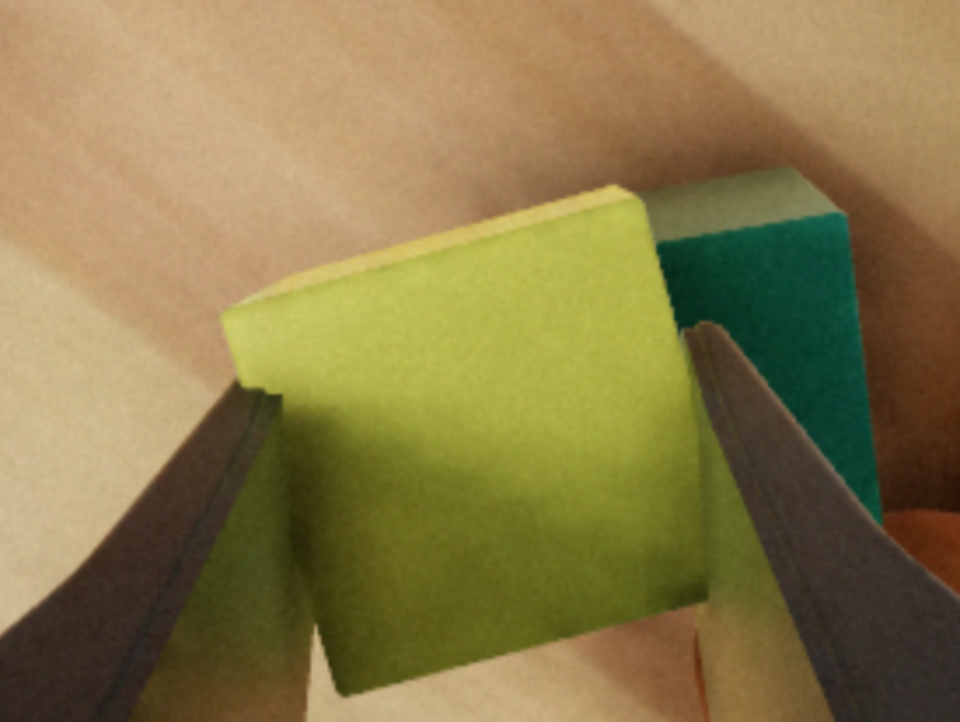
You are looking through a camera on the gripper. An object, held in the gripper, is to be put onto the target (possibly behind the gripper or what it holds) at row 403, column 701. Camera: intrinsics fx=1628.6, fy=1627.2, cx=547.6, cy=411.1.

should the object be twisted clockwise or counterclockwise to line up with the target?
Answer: clockwise
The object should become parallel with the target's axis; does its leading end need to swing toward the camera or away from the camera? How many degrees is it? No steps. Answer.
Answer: toward, 7°
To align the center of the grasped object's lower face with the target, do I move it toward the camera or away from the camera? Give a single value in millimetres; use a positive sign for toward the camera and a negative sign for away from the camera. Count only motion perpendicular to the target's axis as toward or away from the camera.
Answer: -5
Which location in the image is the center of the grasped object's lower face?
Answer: (497, 390)
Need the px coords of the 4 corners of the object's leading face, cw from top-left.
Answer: (283, 276), (620, 183), (705, 501), (378, 589)
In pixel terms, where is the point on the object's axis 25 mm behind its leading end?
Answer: (487, 444)
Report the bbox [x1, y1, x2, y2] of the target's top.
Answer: [507, 210, 886, 584]
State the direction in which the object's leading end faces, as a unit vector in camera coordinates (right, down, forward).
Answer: [0.00, -0.16, 0.99]
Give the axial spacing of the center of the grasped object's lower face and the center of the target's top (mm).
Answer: 3 mm
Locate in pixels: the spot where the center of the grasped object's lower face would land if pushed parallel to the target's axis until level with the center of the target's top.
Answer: (497, 380)
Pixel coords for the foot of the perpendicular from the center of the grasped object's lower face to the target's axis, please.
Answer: (705, 413)
